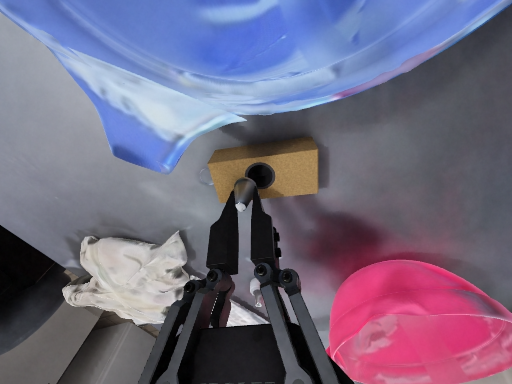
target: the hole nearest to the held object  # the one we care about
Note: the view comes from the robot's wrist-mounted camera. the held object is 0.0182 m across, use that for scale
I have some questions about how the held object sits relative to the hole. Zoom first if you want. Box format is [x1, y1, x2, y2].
[190, 140, 290, 240]
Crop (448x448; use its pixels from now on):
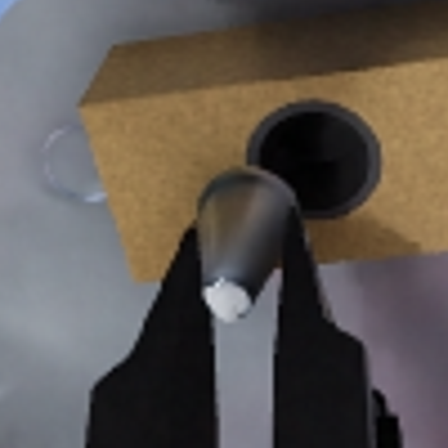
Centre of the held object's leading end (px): [248, 213]
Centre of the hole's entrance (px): [313, 163]
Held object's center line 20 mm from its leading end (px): [234, 270]
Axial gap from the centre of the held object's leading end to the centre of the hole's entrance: 2.4 mm
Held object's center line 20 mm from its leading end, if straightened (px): [236, 280]
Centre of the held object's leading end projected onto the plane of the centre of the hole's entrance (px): [250, 206]
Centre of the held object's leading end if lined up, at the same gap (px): [313, 169]
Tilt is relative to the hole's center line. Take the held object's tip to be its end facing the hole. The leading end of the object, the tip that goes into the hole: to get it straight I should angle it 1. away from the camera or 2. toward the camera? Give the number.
2
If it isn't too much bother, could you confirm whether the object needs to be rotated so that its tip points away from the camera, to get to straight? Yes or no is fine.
No
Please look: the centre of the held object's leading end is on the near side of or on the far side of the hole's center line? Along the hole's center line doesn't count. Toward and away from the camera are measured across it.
Far side
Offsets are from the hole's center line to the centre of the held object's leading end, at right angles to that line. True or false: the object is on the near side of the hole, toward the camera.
False
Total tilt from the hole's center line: 5 deg
